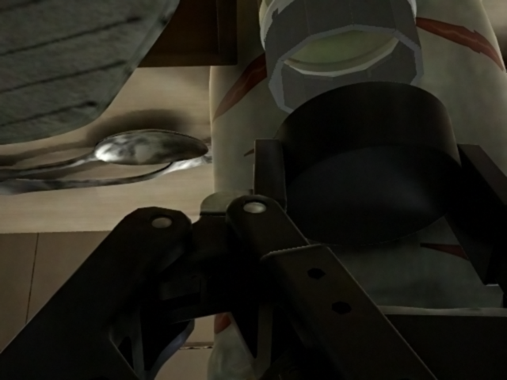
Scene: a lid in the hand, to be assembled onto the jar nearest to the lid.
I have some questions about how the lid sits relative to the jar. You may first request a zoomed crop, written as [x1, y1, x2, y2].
[197, 0, 507, 310]
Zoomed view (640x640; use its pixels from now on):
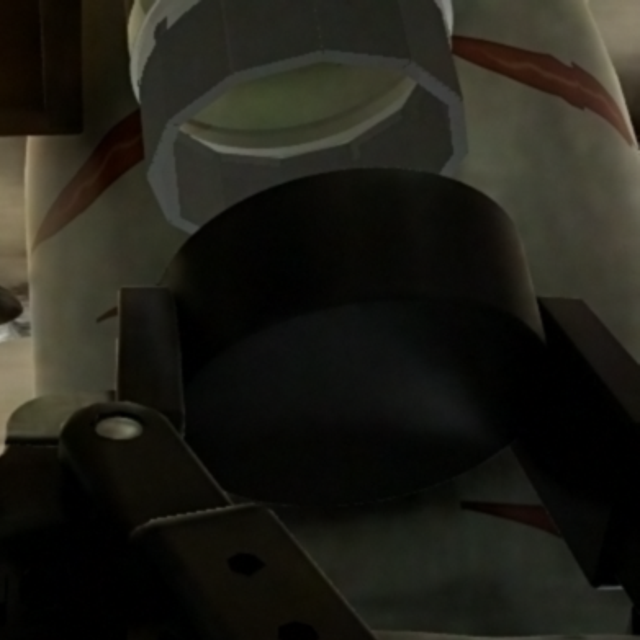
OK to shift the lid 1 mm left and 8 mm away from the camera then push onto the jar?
Not yet. That move goes the wrong way. Swing the lid's rear end 6 deg away from the camera, pivoting on its leading end. Shift the lid 1 mm left and 8 mm towards the camera. Then guide it straight on.
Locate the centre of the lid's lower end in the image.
(335, 294)
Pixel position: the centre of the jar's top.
(308, 166)
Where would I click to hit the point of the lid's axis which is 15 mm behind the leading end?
(351, 385)
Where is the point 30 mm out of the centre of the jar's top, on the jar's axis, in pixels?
(337, 354)
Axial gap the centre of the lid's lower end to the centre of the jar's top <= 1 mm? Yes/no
No
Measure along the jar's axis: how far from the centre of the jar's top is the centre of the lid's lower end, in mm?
16 mm
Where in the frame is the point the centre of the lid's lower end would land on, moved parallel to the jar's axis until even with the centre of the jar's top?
(320, 199)
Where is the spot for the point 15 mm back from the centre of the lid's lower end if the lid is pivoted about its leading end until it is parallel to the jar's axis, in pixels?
(350, 391)
